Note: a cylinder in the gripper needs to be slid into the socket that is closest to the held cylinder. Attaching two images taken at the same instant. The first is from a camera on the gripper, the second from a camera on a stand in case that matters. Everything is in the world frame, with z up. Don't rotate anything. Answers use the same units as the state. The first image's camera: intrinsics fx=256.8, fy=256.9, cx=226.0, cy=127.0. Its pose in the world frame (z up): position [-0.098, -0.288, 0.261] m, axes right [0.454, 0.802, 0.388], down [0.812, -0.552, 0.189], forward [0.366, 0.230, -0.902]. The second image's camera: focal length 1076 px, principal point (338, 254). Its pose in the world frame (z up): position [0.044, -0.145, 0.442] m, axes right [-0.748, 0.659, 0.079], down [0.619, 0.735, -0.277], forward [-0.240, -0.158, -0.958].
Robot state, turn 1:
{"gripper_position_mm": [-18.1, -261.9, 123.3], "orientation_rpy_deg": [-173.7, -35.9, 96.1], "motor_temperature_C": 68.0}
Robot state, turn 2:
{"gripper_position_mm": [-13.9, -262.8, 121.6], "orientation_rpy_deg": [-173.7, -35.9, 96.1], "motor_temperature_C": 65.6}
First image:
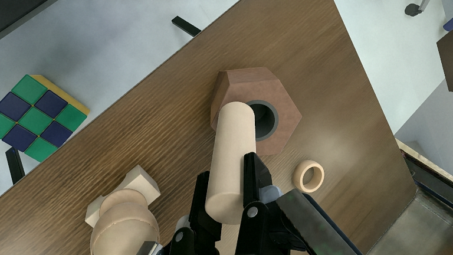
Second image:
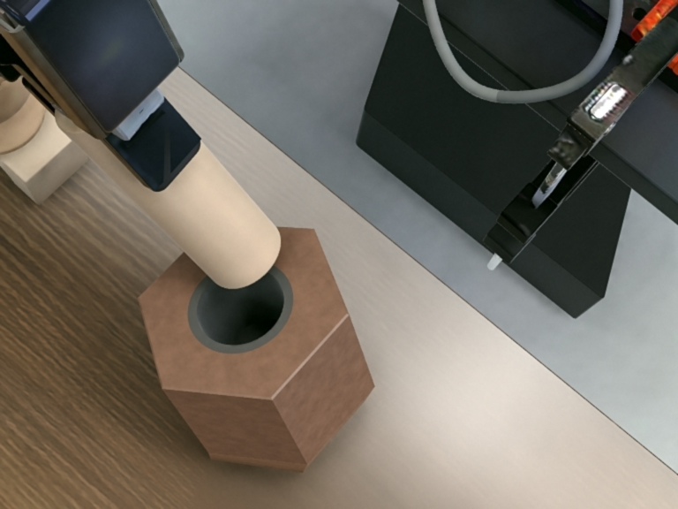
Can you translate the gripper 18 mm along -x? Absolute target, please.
[-31.9, -262.8, 121.6]
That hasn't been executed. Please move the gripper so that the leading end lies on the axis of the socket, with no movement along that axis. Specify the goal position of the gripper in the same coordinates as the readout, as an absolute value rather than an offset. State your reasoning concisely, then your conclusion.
Now at [-13.9, -262.8, 121.6]
Move by [13.6, 11.5, 4.9]
x: -13.9 + 13.6 = -0.3
y: -262.8 + 11.5 = -251.3
z: 121.6 + 4.9 = 126.5
Answer: [-0.3, -251.3, 126.5]
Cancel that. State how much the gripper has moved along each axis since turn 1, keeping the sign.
[4.2, -0.9, -1.7]
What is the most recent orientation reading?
[-173.7, -35.9, 96.1]
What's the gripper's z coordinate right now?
121.6
